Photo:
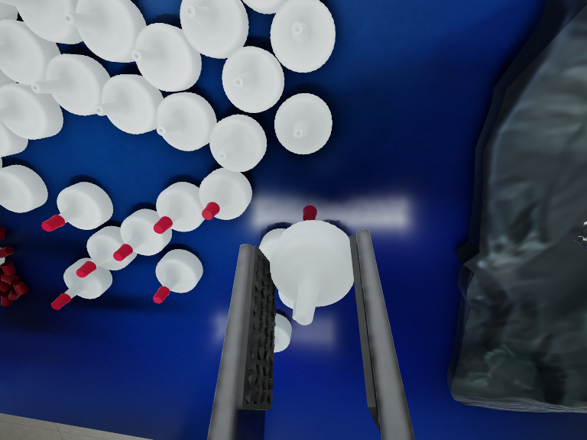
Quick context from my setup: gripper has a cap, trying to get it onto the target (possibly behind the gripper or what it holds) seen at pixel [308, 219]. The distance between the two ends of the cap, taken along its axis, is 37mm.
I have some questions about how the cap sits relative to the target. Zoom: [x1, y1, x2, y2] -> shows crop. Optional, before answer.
[220, 160, 380, 320]
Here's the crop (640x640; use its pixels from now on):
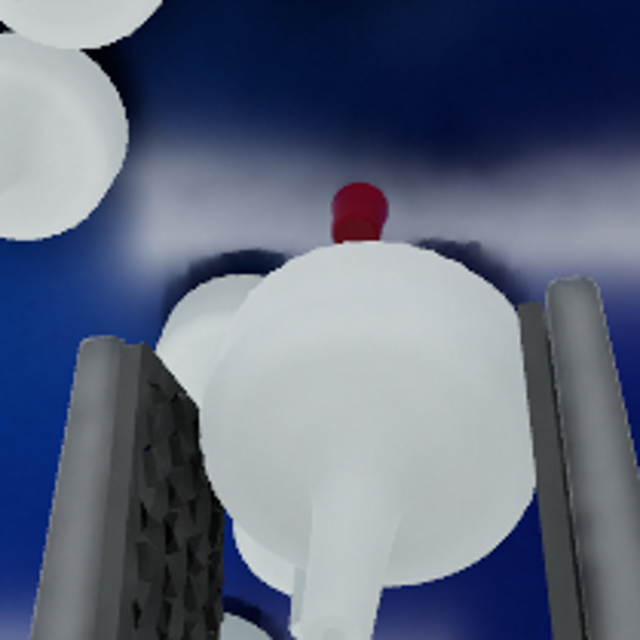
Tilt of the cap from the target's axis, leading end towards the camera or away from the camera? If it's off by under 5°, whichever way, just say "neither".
neither
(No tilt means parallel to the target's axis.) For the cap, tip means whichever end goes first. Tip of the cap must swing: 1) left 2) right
1
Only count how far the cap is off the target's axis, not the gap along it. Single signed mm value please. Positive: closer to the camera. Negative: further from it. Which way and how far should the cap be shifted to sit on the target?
-3.8
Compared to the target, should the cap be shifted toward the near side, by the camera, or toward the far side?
Toward the far side, 3.8 mm.
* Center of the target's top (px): [355, 237]
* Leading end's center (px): [377, 382]
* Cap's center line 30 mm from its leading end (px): [345, 573]
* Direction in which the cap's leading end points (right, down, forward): [0.15, -0.41, 0.90]
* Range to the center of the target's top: 16.3 cm
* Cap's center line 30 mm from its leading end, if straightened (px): [358, 581]
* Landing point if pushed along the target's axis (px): [393, 216]
